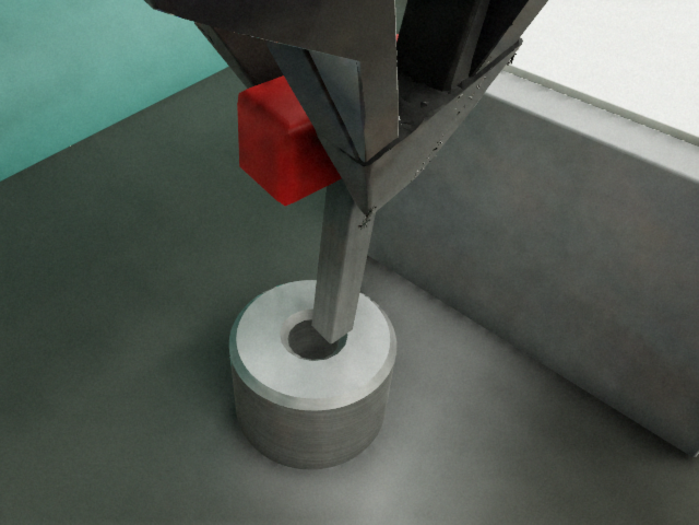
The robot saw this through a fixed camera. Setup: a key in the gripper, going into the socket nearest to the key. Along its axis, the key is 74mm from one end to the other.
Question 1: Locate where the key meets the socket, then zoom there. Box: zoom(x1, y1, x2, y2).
zoom(210, 210, 420, 420)
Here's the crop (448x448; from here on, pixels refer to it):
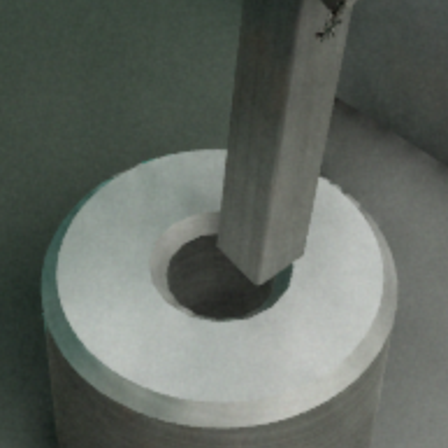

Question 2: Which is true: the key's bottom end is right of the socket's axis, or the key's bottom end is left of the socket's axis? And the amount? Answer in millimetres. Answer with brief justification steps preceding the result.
Bottom at [260, 250], socket at [221, 264]
Gap along the axis ≈ 4.4 mm
Pushed straight in, it lands at [258, 274]
Its miss has a component of 37.3 px right
Scale that way ≈ 8.15 px/mm
Offset = 37.3 / 8.15 = 4.6 mm
Answer: Right, 4.6 mm

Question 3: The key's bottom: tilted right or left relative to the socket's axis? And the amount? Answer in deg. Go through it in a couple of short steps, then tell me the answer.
Bottom at [260, 250]
30 mm back along its center line: [285, 80]
If it were straight, that would be at [272, 59]
The difference has a component of 13.6 px right
At about 9.68 px/mm, that's 13.6 / 9.68 = 1.4 mm
Its top leans asin(1.4 / 30) = 3° that way, so its bottom points left
Answer: Left, 3°

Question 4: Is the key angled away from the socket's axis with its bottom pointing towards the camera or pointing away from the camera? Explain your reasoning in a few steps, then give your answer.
Bottom at [260, 250]
30 mm back along its center line: [285, 80]
If it were straight, that would be at [272, 59]
The difference has a component of 18.6 px towards the camera
At about 6.37 px/mm, that's 18.6 / 6.37 = 2.9 mm
Its top leans asin(2.9 / 30) = 6° that way, so its bottom points away from the camera
Answer: Away

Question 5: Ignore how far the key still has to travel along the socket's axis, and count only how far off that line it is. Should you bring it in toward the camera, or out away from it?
Out away from it

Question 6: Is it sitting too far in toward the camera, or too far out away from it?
Too far in toward the camera

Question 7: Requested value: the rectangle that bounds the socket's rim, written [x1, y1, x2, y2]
[154, 215, 287, 317]

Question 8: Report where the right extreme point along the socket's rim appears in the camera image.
[288, 267]

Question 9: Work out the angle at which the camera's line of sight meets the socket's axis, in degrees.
40°

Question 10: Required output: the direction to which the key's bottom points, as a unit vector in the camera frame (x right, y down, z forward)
[-0.11, 0.66, 0.74]
